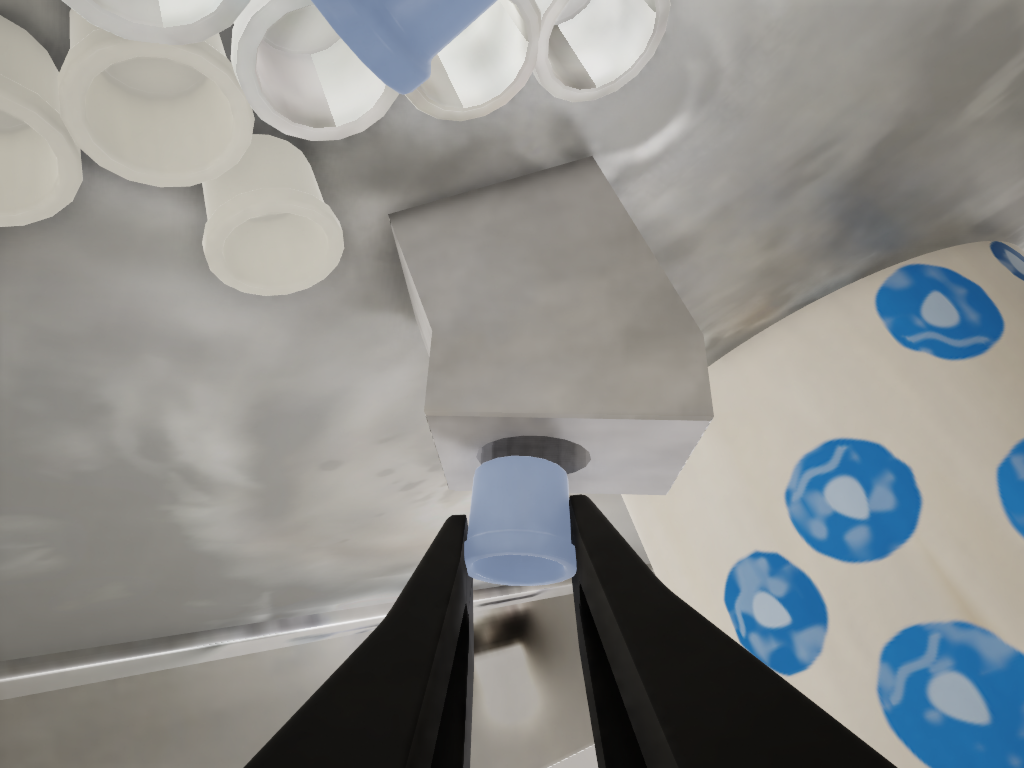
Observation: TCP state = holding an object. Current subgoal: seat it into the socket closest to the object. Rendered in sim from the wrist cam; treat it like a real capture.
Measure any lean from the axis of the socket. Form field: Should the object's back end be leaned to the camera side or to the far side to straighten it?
The back end should be leaned 4° to the far side.
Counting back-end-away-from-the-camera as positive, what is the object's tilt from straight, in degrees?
-4 degrees
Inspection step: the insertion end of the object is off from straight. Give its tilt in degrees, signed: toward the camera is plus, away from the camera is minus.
-4°
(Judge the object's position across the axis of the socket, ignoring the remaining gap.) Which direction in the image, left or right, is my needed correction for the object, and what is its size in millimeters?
Right, 2.2 mm
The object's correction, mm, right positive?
2.2 mm
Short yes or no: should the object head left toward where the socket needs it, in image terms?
No
